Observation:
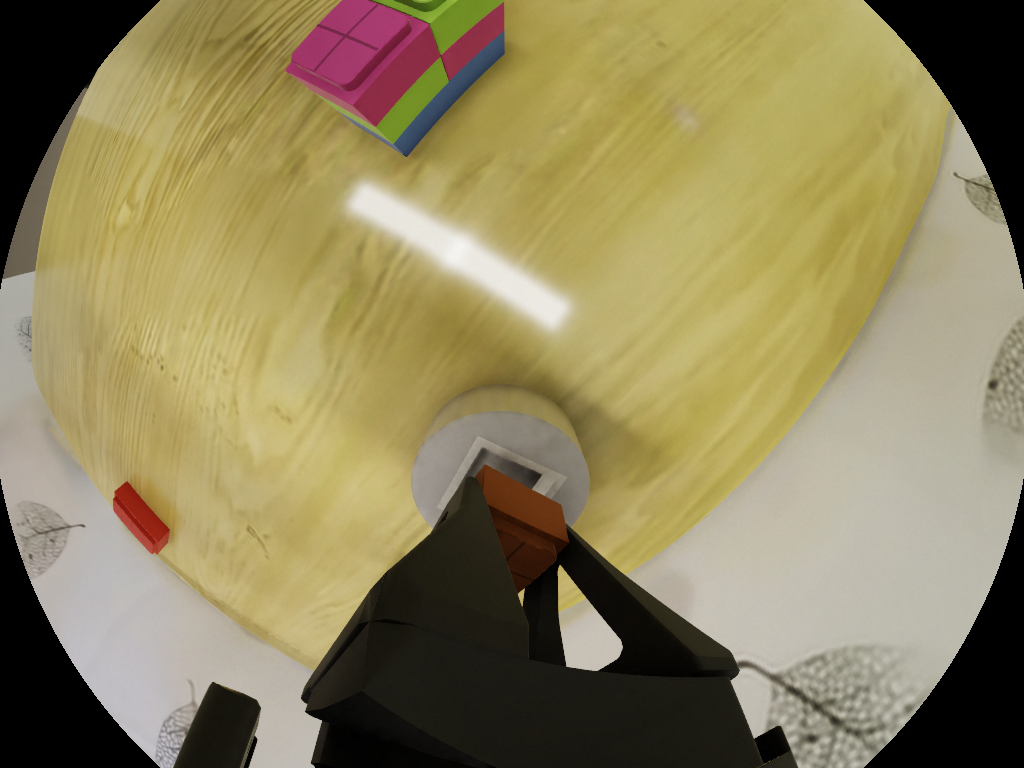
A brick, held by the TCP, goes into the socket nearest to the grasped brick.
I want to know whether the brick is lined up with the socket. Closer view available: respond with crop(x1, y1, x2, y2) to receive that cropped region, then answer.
crop(380, 400, 610, 630)
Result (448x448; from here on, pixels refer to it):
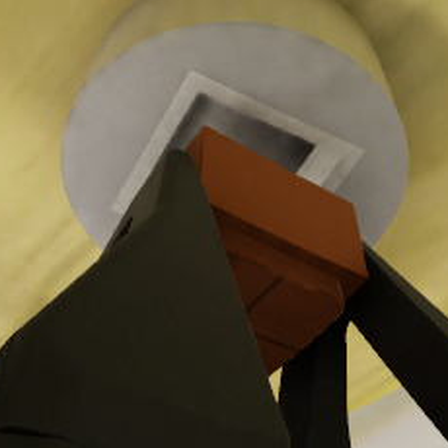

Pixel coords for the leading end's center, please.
[231, 225]

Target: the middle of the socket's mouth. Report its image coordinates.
[233, 183]

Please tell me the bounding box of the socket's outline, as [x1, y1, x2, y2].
[130, 90, 342, 260]

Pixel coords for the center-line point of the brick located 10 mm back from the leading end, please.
[231, 262]

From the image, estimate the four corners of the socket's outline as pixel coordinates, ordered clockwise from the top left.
[198, 90], [342, 156], [264, 260], [130, 205]

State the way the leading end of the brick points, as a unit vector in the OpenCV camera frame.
[-0.03, -0.34, 0.94]

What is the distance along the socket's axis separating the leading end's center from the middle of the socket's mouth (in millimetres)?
18.7 mm

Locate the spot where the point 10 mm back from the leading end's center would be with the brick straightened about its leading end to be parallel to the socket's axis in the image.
[231, 262]

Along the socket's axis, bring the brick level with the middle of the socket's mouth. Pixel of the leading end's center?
[233, 166]

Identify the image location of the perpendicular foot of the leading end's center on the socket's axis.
[232, 242]

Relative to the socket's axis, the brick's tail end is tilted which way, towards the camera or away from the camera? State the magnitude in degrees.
Away, 1 degree

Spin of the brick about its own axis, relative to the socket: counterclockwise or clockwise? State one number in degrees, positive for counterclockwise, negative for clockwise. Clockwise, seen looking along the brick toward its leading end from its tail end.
-6

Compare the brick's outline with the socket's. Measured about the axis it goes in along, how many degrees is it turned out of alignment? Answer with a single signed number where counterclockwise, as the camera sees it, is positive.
-6 degrees

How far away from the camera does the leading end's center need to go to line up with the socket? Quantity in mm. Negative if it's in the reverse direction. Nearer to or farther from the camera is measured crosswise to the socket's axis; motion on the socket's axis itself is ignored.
4.4

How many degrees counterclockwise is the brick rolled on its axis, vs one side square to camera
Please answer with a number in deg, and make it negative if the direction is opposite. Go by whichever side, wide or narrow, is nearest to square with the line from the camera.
-33
